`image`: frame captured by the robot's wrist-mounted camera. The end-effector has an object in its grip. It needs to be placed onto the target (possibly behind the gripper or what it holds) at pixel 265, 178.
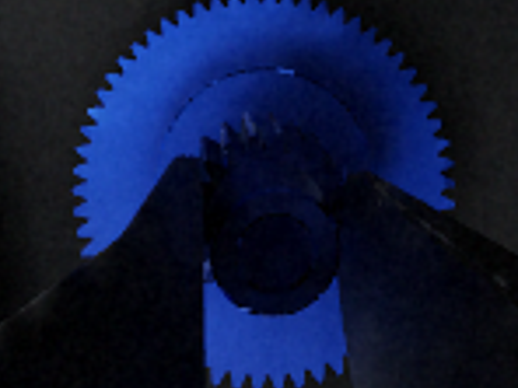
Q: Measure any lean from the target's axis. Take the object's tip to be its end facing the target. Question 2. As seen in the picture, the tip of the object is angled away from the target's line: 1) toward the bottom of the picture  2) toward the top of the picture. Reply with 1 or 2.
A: 2

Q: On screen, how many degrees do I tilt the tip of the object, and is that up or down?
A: 19°, down

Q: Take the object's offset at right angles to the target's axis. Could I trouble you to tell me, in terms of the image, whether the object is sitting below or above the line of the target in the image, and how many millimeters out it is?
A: Below, 1.5 mm

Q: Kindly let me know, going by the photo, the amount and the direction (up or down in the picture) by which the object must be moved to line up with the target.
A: Up, 1.5 mm

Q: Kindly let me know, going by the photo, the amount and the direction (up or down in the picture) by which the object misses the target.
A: Down, 1.5 mm

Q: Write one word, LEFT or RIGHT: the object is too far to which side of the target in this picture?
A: LEFT

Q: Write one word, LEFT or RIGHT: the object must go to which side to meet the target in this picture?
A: RIGHT

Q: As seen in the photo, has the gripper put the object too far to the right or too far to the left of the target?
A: It has put it too far to the left.

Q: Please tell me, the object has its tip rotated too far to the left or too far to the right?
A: Too far to the left.

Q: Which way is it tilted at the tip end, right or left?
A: left

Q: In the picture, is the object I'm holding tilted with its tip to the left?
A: Yes
